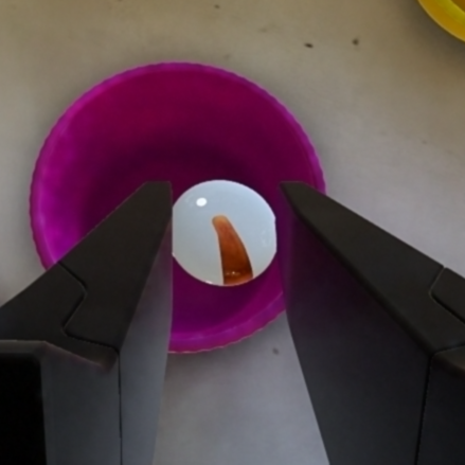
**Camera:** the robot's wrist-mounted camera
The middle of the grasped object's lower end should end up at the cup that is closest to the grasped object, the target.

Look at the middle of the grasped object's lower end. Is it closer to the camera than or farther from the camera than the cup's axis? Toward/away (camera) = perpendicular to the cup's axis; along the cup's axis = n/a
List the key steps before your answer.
Lower end at (221, 239), cup at (176, 190)
Gap along the axis ≈ 17.2 mm
Pushed straight in, it lands at (215, 262)
Its miss has a component of 67.0 px closer to the camera
Scale that way ≈ 5.14 px/mm
Offset = 67.0 / 5.14 = 13.0 mm
Final answer: closer

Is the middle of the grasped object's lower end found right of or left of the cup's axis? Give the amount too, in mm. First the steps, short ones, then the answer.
Lower end at (221, 239), cup at (176, 190)
Gap along the axis ≈ 17.2 mm
Pushed straight in, it lands at (215, 262)
Its miss has a component of 46.0 px right
Scale that way ≈ 5.22 px/mm
Offset = 46.0 / 5.22 = 8.8 mm
Final answer: right, 8.8 mm

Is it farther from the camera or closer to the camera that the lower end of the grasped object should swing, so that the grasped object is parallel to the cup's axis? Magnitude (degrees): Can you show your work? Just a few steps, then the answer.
If it were straight, the grasped object would be seen about 15° from end-on
It's seen about 27° from end-on
Its top leans 27 - 15 = 12° farther from the camera, so its lower end points closer to the camera
Final answer: farther, 12 deg

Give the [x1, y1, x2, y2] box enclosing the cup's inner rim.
[40, 68, 316, 338]

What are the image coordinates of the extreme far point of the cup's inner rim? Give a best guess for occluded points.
(190, 69)

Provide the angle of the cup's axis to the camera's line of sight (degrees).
18 deg

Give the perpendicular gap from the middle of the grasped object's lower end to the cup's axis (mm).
15.7 mm
